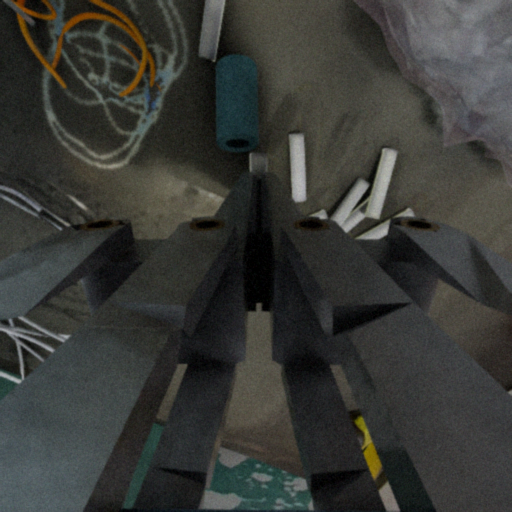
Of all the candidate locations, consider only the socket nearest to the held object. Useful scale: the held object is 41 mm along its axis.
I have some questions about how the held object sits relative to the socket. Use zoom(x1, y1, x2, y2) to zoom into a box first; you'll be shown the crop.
zoom(220, 110, 330, 220)
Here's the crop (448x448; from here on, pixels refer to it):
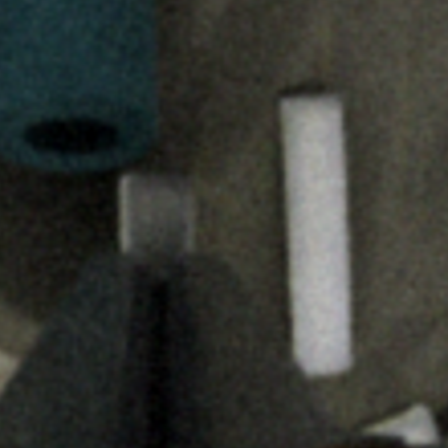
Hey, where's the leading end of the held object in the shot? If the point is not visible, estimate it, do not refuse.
(156, 173)
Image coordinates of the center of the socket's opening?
(72, 137)
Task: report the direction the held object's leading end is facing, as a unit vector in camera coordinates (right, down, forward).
[-0.01, -0.96, -0.28]
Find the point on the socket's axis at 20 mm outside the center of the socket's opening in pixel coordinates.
(75, 320)
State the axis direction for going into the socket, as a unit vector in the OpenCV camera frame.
[-0.02, -1.00, 0.06]
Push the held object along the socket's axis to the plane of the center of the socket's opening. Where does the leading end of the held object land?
(156, 142)
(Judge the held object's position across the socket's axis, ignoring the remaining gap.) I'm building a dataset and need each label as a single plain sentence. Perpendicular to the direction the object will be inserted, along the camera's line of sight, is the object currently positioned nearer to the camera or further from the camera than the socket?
It is positioned further from the camera.
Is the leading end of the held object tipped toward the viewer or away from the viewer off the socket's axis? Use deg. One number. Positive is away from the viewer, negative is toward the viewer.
-20
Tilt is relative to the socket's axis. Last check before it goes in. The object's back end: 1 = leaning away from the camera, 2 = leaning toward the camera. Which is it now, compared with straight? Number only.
1
